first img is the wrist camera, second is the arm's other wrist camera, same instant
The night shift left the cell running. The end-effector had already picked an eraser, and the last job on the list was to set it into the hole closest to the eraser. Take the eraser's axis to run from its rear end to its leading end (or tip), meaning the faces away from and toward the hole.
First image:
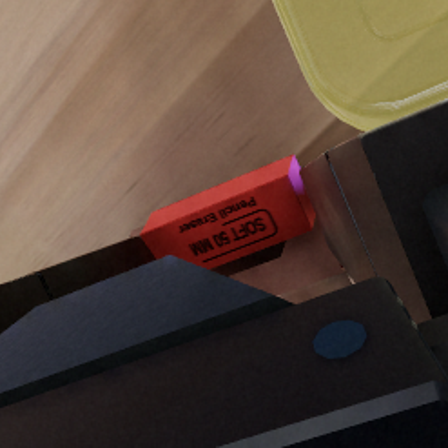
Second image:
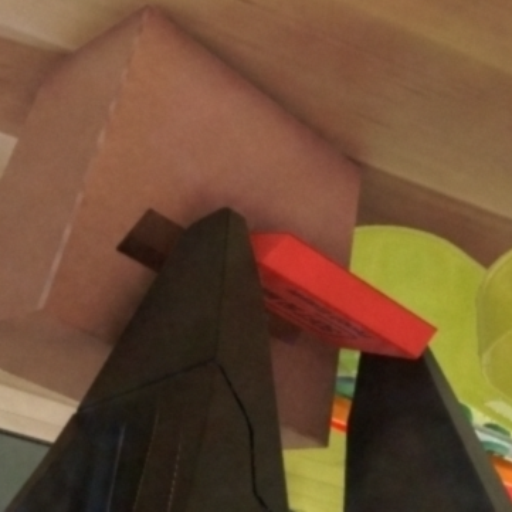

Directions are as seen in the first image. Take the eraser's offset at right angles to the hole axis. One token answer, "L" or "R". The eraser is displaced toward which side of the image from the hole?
R

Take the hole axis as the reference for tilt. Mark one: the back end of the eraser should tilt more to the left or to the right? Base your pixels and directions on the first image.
right

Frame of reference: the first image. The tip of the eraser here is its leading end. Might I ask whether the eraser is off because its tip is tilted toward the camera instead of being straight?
No

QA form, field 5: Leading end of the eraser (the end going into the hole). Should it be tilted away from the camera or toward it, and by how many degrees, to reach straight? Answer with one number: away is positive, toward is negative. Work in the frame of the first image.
-13.0°

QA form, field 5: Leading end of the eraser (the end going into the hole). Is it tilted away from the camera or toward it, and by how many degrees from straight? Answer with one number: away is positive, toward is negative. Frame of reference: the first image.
13.0°
